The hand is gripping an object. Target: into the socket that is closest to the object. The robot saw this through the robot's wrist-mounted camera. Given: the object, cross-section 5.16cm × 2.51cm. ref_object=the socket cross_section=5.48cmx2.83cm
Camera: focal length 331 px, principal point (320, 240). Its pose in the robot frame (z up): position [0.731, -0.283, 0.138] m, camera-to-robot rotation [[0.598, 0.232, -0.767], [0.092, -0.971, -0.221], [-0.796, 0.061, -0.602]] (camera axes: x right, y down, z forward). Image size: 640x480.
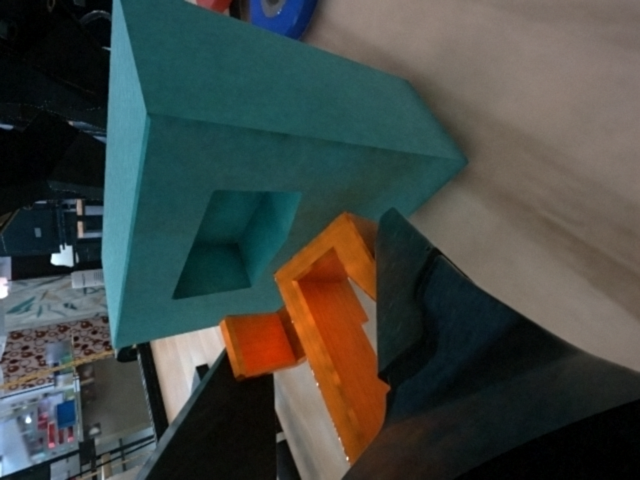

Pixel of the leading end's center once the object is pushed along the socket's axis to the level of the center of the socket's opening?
(287, 235)
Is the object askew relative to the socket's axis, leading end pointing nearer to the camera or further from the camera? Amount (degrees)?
further, 2.5 degrees
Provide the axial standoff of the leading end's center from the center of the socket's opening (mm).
14 mm
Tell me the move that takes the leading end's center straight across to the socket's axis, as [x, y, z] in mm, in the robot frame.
[-5.4, -5.7, 13.1]
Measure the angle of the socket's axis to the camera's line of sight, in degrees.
62.9 degrees
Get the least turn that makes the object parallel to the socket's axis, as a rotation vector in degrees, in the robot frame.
[0, 0, -3]
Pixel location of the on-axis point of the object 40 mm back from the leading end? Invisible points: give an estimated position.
(369, 423)
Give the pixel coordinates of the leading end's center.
(303, 275)
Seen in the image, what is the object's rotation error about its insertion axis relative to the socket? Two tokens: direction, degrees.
clockwise 18.4
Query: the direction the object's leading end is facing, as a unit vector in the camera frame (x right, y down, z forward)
[-0.40, -0.80, 0.44]
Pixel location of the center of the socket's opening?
(237, 252)
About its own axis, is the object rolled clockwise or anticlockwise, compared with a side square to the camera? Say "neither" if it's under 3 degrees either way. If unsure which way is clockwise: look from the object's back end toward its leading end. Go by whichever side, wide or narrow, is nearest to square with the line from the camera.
anticlockwise
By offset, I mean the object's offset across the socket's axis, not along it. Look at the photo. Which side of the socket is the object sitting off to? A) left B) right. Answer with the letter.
B
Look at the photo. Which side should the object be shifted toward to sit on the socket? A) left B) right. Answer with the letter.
A
